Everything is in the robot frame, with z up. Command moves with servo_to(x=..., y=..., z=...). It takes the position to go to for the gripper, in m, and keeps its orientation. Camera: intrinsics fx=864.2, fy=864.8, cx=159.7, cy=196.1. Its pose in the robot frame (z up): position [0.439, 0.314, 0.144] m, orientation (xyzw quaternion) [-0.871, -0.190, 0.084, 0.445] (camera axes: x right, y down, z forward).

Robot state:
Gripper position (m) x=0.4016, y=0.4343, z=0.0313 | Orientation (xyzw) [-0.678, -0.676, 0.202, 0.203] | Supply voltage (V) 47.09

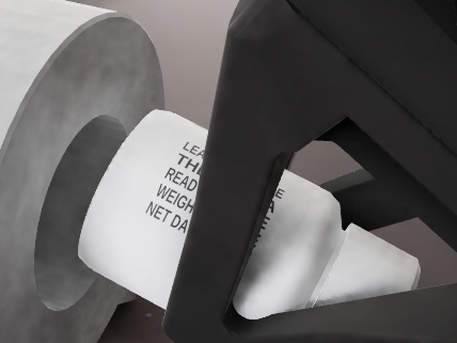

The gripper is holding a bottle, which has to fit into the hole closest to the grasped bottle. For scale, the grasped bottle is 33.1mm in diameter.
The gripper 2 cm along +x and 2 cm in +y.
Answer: servo_to(x=0.4216, y=0.4543, z=0.0313)
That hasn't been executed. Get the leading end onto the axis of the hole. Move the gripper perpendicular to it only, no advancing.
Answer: servo_to(x=0.4016, y=0.4311, z=0.0246)
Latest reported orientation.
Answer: [-0.678, -0.676, 0.202, 0.203]
